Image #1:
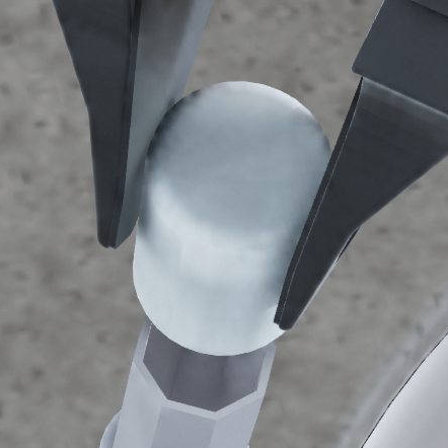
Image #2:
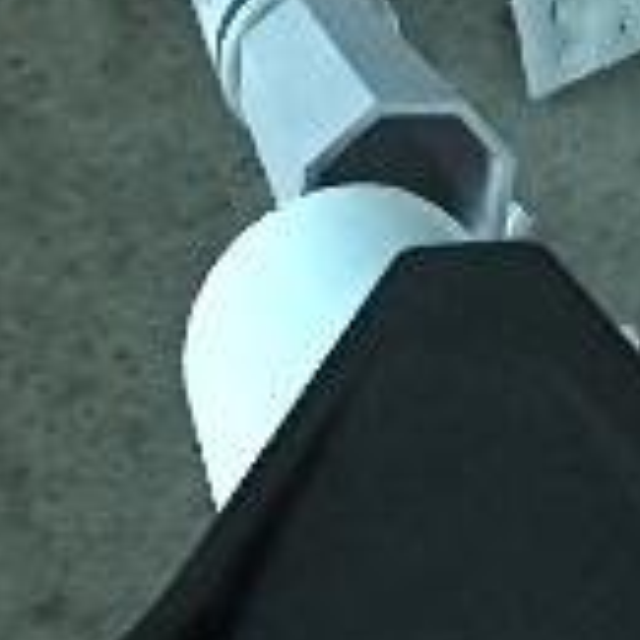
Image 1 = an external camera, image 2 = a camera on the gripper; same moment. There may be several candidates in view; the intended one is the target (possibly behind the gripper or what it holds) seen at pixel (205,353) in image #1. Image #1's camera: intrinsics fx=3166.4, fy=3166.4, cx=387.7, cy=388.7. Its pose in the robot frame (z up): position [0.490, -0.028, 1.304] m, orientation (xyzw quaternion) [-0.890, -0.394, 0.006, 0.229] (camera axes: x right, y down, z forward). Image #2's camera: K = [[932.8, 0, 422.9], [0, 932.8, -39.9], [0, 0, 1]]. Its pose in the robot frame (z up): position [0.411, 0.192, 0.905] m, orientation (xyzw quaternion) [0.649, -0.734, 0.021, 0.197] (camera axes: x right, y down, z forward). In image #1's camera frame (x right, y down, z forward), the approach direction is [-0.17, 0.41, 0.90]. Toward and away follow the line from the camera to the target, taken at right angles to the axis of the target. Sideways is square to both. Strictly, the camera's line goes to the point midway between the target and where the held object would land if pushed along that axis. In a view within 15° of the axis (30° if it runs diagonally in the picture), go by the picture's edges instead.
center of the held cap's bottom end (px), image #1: (220, 278)
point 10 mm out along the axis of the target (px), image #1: (212, 328)
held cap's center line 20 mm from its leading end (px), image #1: (229, 230)
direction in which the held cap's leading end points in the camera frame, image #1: [-0.12, 0.36, 0.93]
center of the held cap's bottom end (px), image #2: (334, 317)
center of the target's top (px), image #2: (409, 205)
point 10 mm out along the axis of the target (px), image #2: (441, 255)
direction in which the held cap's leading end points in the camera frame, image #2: [-0.39, -0.20, 0.90]
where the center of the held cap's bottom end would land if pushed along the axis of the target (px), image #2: (324, 292)
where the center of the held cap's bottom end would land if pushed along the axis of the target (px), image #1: (217, 289)
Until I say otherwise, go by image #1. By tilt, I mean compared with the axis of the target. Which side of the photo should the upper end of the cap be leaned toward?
The right.
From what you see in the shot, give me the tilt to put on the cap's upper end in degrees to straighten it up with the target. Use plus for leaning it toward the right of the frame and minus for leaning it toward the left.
2°
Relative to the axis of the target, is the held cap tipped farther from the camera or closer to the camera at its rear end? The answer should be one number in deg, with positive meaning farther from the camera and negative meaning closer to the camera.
-4
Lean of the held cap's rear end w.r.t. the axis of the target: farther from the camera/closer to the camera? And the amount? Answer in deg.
4° closer
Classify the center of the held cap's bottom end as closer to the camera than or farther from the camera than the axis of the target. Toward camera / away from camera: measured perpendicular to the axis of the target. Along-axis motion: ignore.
farther
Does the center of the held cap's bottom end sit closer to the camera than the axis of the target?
no
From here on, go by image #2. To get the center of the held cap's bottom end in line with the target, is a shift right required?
yes
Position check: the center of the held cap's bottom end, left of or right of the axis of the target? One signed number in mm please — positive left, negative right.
11.7
